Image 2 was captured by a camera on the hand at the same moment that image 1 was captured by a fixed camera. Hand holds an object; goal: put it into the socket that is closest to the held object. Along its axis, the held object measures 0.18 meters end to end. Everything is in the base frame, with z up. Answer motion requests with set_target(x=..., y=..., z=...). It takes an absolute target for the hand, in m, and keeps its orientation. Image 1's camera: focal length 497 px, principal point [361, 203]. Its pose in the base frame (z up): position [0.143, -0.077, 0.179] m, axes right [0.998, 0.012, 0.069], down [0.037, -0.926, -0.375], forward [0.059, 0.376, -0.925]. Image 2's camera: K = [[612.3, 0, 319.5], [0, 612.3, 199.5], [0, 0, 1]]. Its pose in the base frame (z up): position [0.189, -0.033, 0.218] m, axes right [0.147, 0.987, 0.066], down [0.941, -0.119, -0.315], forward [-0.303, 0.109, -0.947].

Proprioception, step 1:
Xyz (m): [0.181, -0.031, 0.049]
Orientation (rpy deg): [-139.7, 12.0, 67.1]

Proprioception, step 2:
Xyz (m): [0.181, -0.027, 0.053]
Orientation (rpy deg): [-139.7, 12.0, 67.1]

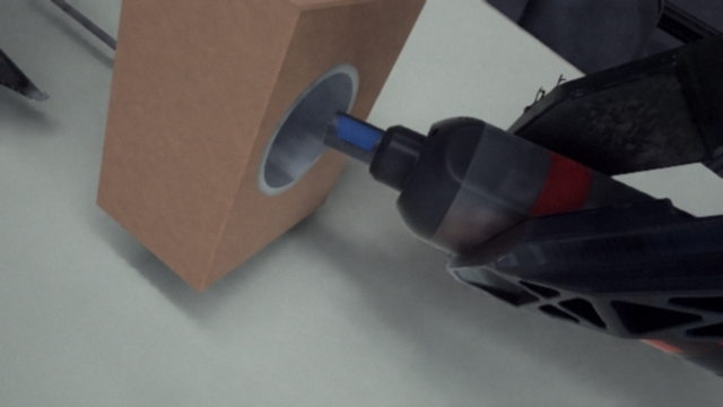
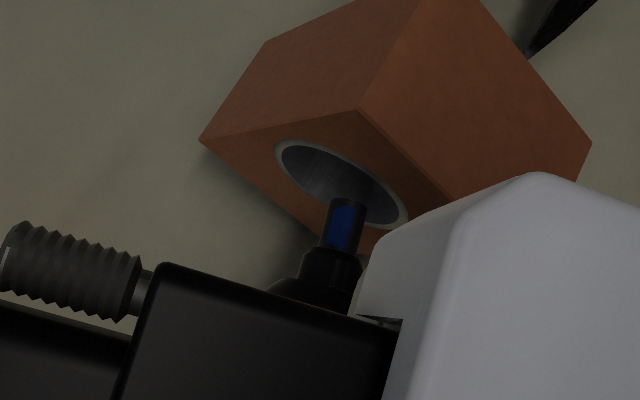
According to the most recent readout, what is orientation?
[-139.7, 12.0, 67.1]
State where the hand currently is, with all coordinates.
[0.181, -0.027, 0.053]
